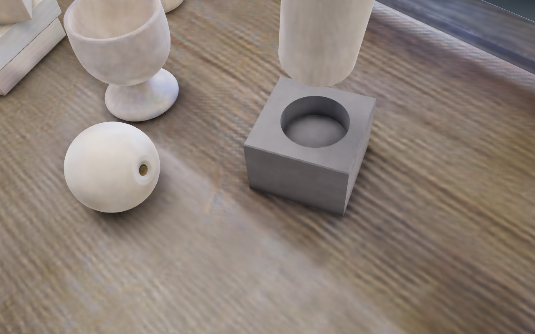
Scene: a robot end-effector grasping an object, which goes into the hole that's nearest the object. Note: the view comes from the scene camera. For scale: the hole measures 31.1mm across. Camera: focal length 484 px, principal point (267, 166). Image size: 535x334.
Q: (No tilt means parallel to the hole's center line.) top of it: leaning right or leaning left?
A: right
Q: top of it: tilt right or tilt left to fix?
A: left
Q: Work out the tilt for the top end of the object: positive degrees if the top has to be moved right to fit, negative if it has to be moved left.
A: -5°
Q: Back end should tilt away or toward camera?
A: away
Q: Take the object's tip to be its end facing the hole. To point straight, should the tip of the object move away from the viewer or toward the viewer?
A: toward
